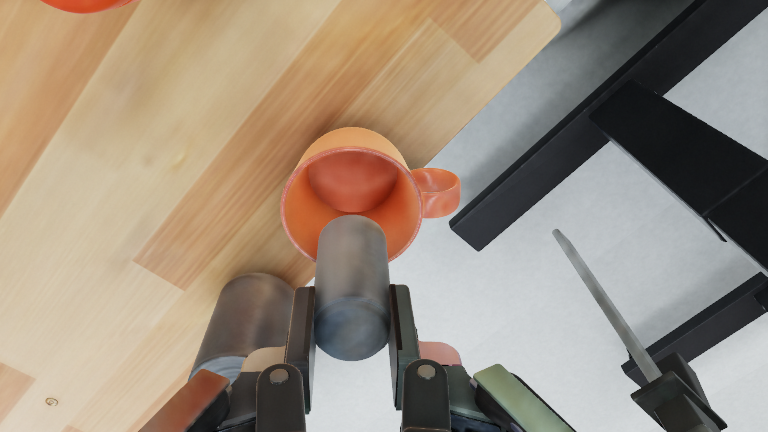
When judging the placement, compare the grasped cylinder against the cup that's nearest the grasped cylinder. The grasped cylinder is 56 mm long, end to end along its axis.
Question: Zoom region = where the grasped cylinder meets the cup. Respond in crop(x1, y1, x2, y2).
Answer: crop(220, 100, 490, 370)
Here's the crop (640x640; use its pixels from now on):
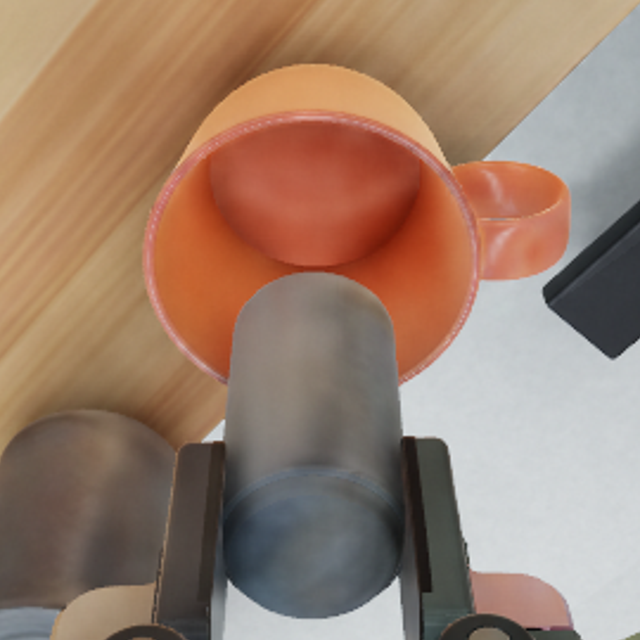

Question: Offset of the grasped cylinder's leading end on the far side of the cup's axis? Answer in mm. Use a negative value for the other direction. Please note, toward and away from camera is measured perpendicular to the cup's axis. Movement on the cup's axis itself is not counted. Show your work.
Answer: Leading end at [314, 339], cup at [313, 269]
Gap along the axis ≈ 2.9 mm
Pushed straight in, it lands at [314, 330]
Its miss has a component of 61.2 px to the far side
Scale that way ≈ 4.94 px/mm
Offset = 61.2 / 4.94 = 12.4 mm
Final answer: 12.4

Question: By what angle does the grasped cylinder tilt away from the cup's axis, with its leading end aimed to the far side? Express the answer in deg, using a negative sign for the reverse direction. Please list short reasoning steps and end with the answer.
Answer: If it were straight, the grasped cylinder would be seen about 32° from end-on
It's seen about 33° from end-on
Its tail end leans 33 - 32 = 1° to the far side, so its leading end points to the near side
Final answer: -1

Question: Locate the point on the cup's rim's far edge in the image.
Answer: [310, 400]

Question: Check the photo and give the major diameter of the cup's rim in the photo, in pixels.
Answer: 316 px

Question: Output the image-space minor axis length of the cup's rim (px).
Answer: 276 px

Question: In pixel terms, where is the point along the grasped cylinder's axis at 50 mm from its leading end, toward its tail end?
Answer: [312, 534]

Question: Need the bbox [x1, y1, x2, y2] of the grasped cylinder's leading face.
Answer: [233, 270, 393, 404]

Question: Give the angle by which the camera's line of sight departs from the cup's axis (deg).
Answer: 29°

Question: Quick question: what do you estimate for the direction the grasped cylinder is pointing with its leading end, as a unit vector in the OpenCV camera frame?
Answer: [-0.05, -0.51, 0.86]

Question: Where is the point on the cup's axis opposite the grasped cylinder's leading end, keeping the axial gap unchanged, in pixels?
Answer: [313, 277]
